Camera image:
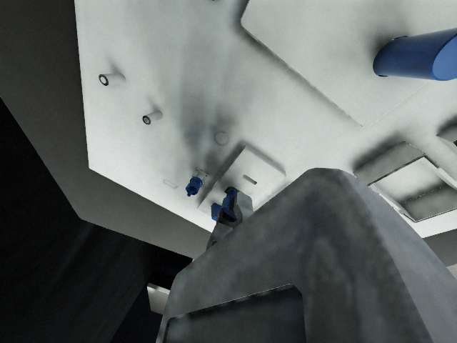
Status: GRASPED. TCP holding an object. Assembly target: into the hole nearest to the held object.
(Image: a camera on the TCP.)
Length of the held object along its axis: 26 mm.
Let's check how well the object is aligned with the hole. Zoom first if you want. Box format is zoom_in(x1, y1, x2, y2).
zoom_in(190, 150, 290, 250)
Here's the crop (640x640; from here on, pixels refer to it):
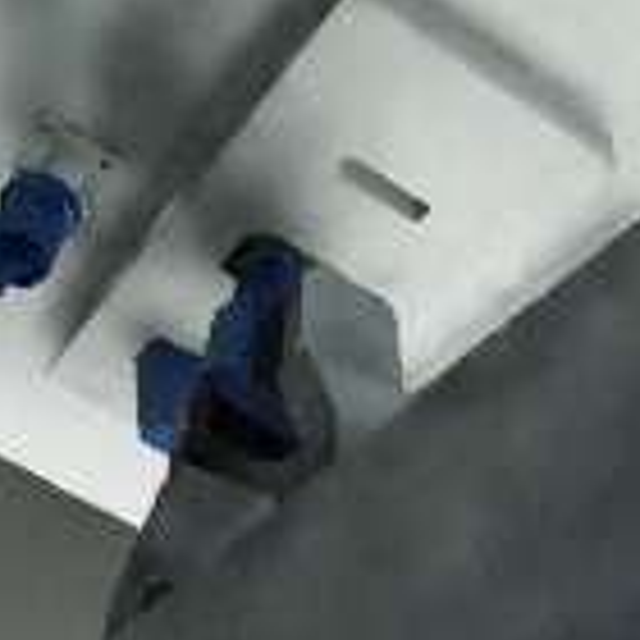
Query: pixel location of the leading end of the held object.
(287, 285)
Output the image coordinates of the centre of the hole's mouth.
(289, 277)
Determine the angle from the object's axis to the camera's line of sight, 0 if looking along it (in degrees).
45.3
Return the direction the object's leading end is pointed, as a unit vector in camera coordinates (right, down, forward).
[0.14, -0.58, 0.80]
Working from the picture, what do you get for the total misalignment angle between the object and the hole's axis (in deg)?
3.8
